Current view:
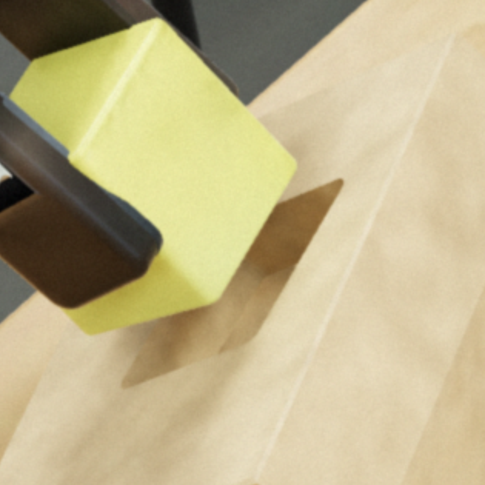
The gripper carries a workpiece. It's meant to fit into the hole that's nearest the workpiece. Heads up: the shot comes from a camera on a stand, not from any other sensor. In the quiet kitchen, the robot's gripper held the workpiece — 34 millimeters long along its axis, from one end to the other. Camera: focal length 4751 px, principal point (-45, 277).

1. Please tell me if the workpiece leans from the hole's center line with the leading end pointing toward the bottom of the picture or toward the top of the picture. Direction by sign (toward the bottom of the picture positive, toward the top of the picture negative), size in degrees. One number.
+3
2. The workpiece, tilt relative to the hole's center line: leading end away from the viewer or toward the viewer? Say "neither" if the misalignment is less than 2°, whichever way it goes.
Away
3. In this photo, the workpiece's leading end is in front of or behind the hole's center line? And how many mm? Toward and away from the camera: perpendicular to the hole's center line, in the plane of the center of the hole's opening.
0 mm
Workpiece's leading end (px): (193, 251)
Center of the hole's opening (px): (231, 284)
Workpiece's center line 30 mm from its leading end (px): (69, 122)
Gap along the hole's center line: 8 mm
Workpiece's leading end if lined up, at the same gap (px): (194, 250)
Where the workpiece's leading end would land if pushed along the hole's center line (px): (230, 285)
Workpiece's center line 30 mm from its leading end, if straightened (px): (57, 125)
